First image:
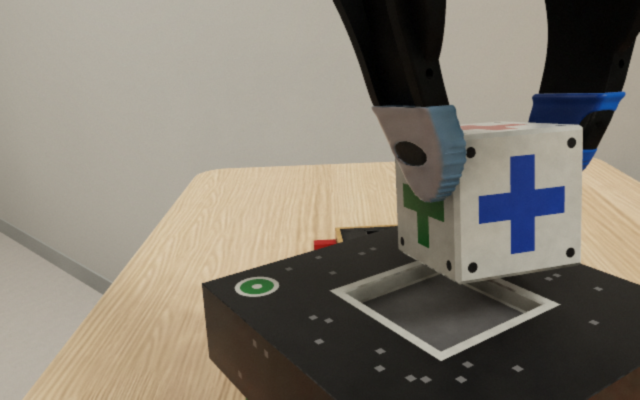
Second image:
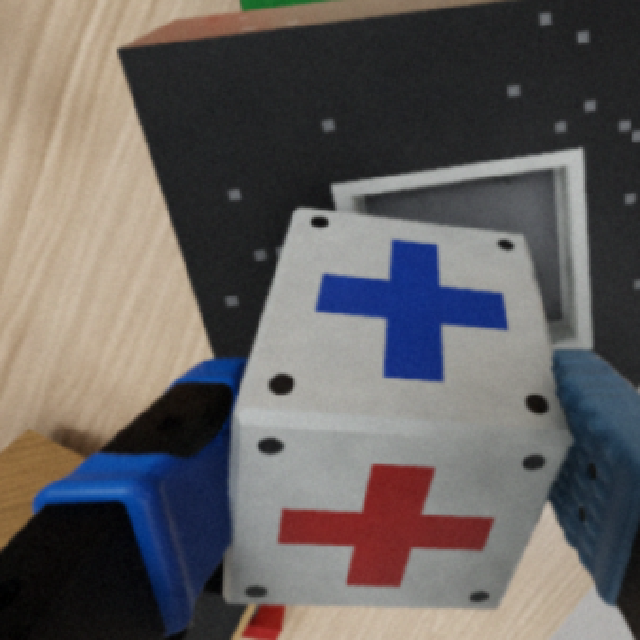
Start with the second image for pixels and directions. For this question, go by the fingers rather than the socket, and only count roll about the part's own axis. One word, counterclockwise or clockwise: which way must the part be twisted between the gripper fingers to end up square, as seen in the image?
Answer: counterclockwise
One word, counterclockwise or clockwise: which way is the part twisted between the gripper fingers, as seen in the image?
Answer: clockwise
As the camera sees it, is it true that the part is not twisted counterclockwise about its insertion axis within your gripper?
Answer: Yes
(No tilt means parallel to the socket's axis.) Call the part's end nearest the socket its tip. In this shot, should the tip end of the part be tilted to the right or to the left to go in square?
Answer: It should be tilted to the left.
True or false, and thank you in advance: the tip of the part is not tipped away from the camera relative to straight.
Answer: True
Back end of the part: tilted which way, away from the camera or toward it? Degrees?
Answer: Away from the camera, 8°
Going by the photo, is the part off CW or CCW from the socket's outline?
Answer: It's off 17° CW.
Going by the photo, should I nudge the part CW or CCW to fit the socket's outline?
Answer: Nudge it 17° CCW.
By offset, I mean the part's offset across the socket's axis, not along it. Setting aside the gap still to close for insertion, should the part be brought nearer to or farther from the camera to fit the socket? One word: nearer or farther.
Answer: farther
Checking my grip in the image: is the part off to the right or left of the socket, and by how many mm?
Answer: Left, 18.2 mm
